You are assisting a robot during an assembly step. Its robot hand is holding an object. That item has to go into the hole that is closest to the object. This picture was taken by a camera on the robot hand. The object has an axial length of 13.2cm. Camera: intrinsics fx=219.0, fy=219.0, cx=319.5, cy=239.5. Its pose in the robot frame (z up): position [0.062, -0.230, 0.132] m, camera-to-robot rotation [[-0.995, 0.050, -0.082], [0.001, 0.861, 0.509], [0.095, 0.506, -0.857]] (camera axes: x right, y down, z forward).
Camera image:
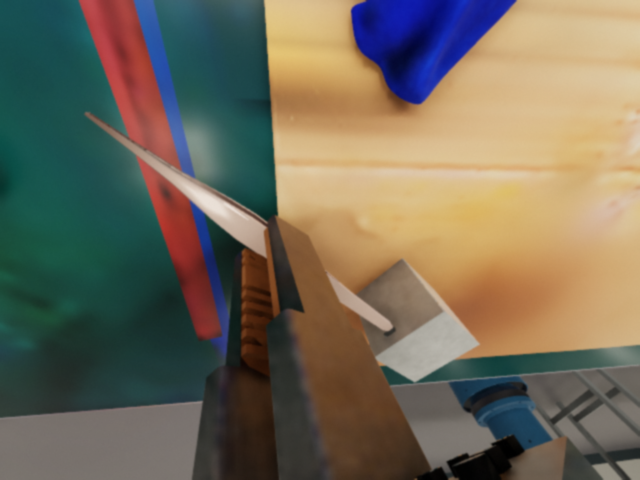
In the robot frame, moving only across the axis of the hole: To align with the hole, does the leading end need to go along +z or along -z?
+z
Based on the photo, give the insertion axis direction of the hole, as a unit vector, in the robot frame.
[-0.70, 0.71, 0.00]
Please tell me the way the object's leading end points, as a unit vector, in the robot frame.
[-0.72, 0.69, 0.05]
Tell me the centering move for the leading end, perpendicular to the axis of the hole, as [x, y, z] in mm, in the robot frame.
[1.0, 1.0, 0.8]
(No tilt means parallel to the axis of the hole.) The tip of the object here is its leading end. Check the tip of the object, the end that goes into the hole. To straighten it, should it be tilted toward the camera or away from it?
Away from it
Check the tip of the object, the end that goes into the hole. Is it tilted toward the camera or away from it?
Toward the camera
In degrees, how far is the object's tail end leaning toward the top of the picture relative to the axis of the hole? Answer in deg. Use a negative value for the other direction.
0.0
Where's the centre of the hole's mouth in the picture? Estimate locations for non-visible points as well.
(389, 332)
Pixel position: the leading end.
(389, 328)
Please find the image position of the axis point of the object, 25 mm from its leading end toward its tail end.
(355, 303)
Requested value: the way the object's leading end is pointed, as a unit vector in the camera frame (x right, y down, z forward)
[0.73, 0.58, 0.36]
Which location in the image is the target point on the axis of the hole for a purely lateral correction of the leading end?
(388, 331)
